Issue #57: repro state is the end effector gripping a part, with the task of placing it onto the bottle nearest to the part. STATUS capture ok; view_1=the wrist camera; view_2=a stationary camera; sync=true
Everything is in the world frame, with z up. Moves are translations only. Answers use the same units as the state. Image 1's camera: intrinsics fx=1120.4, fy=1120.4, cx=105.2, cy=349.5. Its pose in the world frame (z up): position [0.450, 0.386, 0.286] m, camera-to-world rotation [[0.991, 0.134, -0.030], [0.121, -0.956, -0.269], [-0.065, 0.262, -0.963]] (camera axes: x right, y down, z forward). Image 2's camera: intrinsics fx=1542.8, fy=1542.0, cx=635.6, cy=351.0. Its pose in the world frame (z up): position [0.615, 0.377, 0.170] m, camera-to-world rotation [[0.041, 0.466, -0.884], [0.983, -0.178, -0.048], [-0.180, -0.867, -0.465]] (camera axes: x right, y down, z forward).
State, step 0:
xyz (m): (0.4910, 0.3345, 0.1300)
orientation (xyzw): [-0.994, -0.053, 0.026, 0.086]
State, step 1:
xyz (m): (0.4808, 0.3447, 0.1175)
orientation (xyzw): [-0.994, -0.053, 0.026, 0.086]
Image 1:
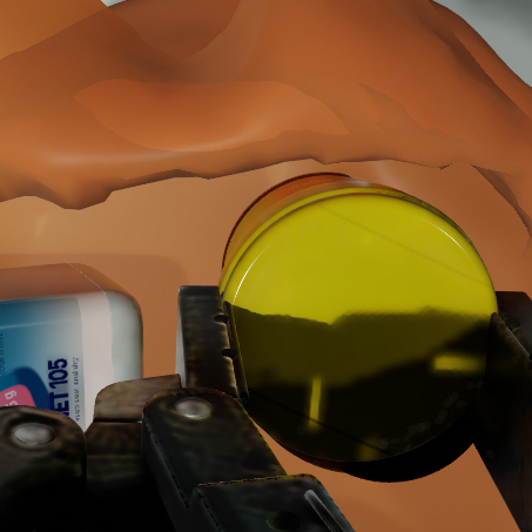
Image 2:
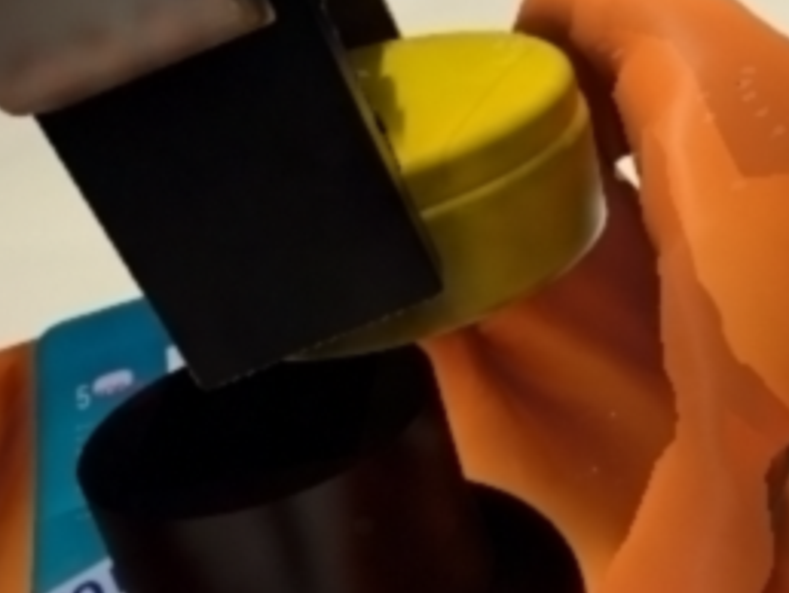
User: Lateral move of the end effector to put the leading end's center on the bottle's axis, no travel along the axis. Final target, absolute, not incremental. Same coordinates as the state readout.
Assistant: (0.4926, 0.3306, 0.1175)
